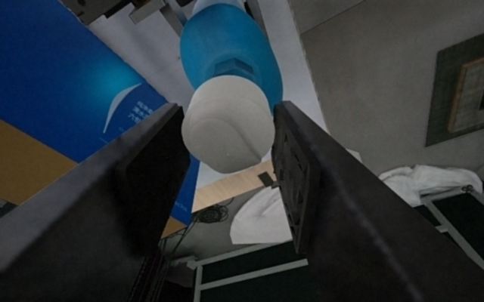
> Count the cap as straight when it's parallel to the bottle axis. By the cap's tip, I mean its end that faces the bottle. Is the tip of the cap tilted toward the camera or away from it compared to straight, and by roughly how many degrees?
Toward the camera, 2°
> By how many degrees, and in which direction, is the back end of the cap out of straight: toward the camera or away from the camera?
2°, away from the camera
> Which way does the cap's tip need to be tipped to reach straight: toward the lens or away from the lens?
Away from the lens, by 2°.
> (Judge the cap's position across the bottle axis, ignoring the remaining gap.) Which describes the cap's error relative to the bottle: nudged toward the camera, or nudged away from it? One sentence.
It's nudged toward the camera.
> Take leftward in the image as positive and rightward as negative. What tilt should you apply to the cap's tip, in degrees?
2°
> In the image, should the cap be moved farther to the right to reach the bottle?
Yes
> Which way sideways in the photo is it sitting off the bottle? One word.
left
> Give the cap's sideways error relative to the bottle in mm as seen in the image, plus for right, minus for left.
-1.8 mm
